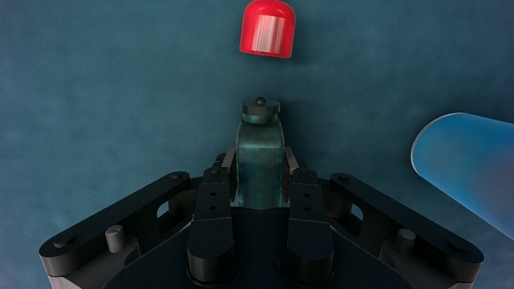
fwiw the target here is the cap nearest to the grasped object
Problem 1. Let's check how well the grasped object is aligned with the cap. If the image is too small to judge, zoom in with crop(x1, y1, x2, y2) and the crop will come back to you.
crop(180, 40, 370, 230)
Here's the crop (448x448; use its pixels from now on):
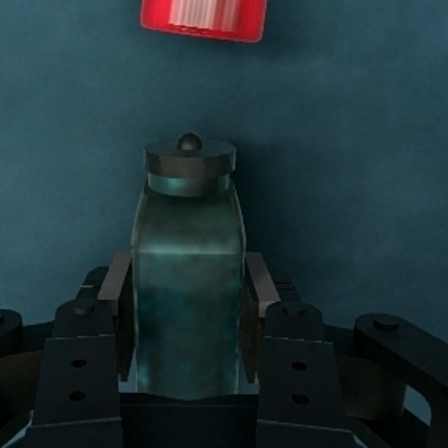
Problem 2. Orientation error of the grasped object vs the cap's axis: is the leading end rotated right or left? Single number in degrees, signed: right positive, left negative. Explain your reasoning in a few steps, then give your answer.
Leading end at (189, 132)
50 mm back along its center line: (187, 306)
If it were straight, that would be at (167, 304)
The difference has a component of 19.9 px right
At about 3.46 px/mm, that's 19.9 / 3.46 = 5.8 mm
Its back end leans asin(5.8 / 50) = 7° that way, so its leading end points left
=> -7
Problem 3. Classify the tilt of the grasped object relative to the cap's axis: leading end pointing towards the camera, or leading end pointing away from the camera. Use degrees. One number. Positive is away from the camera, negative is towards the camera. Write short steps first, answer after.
Leading end at (189, 132)
50 mm back along its center line: (187, 306)
If it were straight, that would be at (167, 304)
The difference has a component of 1.0 px towards the camera
At about 1.71 px/mm, that's 1.0 / 1.71 = 0.6 mm
Its back end leans asin(0.6 / 50) = 1° that way, so its leading end points away from the camera
=> 1
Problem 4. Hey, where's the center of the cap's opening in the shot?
(200, 34)
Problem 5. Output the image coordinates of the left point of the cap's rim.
(147, 27)
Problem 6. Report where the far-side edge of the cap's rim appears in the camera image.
(200, 33)
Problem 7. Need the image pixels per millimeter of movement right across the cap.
4.3
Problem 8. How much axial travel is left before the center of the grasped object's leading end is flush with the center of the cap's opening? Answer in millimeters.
23.1 mm
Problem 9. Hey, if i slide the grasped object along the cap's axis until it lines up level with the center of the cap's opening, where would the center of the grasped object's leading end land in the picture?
(202, 34)
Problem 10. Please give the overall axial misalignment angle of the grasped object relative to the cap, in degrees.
7°
